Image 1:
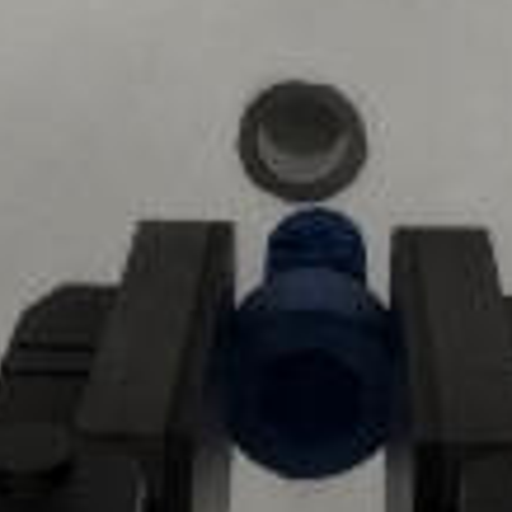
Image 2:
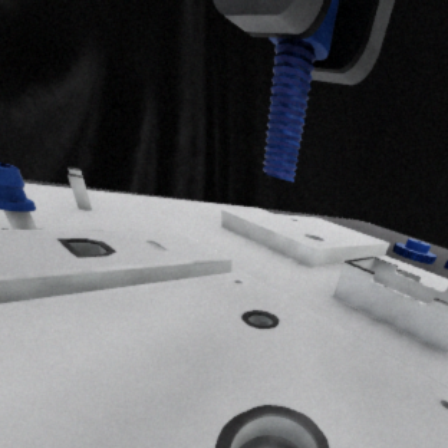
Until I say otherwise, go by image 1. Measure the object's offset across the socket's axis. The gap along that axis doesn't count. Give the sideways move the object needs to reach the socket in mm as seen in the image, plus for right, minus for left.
-1.9 mm
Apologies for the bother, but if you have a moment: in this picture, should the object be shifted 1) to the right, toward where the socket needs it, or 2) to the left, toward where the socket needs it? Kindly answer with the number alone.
2
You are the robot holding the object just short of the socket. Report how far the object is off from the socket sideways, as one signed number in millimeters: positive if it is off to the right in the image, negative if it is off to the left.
+1.9 mm
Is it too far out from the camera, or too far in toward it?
Too far in toward the camera, 2.0 mm.
